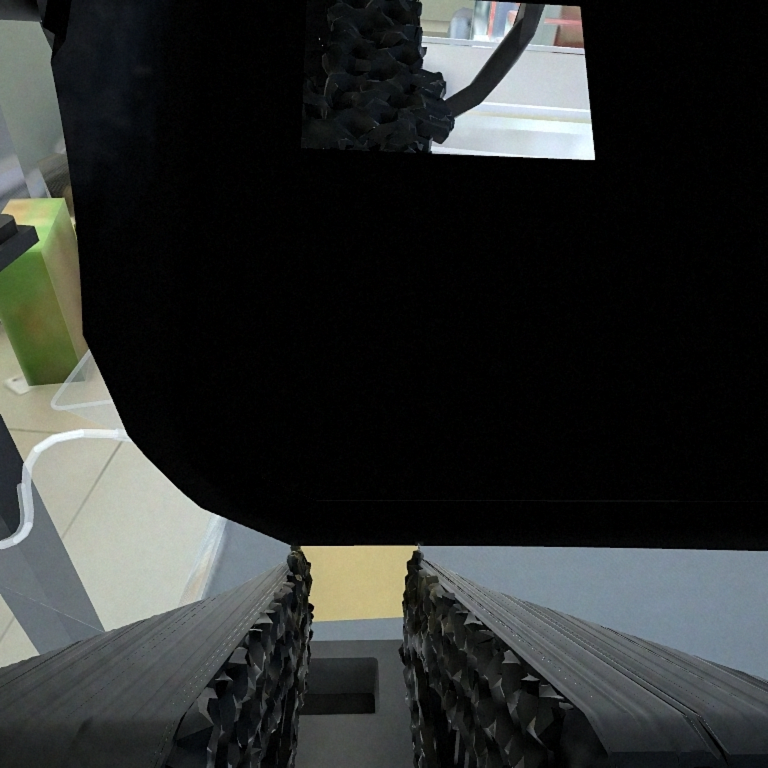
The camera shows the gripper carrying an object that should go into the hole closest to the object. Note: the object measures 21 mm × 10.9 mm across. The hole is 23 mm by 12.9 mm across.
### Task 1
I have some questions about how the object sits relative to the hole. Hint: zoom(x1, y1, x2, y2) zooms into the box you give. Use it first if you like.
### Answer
zoom(180, 488, 460, 768)
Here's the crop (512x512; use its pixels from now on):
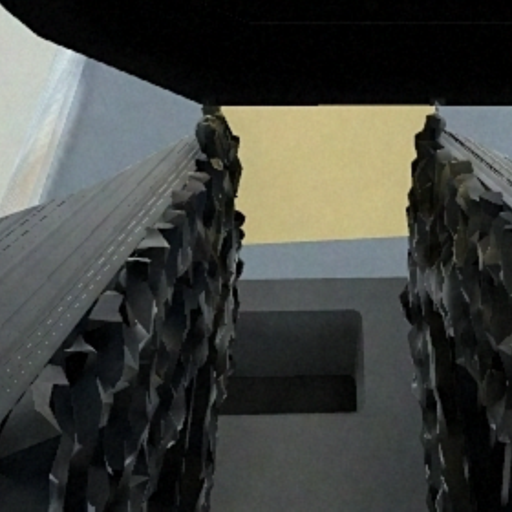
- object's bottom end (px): (320,201)
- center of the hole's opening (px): (274,360)
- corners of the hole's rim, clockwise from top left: (189,312), (362,309), (365,412), (179,416)
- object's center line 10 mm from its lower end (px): (323,137)
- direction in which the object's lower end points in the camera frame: [-0.05, 0.86, 0.51]
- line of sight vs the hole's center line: 24 degrees
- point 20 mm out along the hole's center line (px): (273,281)
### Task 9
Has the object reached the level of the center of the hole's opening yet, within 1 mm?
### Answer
no
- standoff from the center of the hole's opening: 34.6 mm
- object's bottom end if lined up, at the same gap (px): (273,212)
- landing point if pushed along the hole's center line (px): (314,349)
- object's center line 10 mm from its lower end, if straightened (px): (323,147)
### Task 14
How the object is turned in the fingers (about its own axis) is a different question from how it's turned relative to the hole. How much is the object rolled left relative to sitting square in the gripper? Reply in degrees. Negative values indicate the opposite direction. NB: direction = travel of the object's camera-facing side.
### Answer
-3
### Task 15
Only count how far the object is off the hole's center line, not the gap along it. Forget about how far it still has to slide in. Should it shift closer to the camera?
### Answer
Yes
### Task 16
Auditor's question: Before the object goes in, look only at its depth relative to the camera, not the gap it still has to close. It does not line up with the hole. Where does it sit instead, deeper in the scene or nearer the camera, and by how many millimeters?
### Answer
Deeper in the scene, 1.3 mm
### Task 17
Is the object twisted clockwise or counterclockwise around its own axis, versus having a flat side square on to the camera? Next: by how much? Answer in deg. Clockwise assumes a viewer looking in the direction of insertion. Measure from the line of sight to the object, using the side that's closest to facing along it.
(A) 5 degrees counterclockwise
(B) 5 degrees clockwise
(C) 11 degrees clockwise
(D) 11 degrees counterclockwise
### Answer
A
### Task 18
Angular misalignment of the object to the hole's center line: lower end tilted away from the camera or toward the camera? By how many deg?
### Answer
7 degrees toward
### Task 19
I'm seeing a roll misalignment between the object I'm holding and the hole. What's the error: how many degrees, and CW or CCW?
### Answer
2° CCW
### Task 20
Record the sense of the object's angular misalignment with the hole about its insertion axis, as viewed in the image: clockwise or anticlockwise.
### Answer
anticlockwise
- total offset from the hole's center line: 5.3 mm
